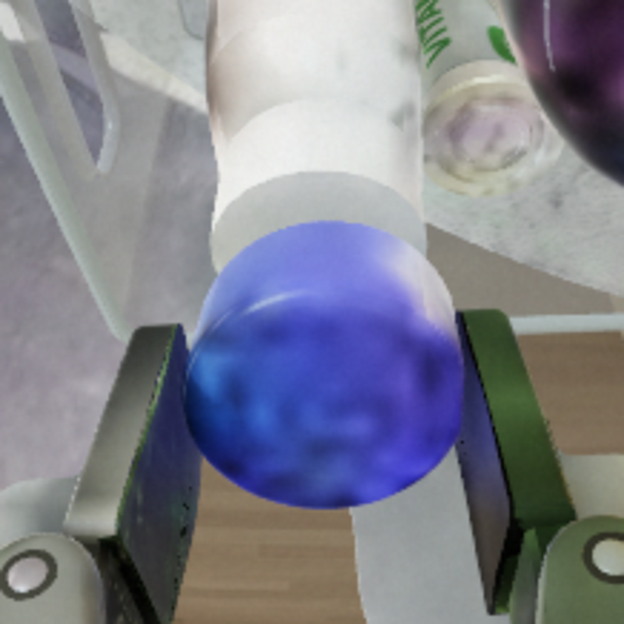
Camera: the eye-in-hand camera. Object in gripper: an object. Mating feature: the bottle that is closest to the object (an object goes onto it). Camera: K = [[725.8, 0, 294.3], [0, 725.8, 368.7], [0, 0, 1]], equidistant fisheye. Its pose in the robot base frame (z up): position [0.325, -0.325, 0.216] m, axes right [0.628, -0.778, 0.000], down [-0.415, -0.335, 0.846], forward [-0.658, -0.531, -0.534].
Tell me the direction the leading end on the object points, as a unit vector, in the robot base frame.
[-0.21, -0.23, -0.95]
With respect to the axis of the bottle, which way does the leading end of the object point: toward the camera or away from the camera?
away
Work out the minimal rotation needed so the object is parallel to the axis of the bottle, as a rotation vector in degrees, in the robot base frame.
[13, -12, 0]
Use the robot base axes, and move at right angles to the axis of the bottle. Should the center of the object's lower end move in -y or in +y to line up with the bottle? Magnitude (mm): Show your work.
Move right ≈ -0.8 mm, along [0.67, -0.75, 0.00]
Move away from the camera ≈ -0.4 mm, along [-0.75, -0.67, 0.00]
y: -0.8 × -0.75 + -0.4 × -0.67 = 0.9 mm
Answer: 0.9 mm +y
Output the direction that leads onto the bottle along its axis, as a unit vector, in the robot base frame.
[0.00, 0.00, -1.00]
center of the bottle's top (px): (319, 254)
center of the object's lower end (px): (327, 338)
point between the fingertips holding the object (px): (326, 364)
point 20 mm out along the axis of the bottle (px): (322, 358)
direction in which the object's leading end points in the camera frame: [0.05, -0.64, 0.77]
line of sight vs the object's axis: 37°
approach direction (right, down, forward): [0.00, -0.85, 0.53]
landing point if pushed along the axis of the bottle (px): (324, 256)
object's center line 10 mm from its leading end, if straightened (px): (328, 397)
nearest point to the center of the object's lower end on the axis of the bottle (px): (321, 337)
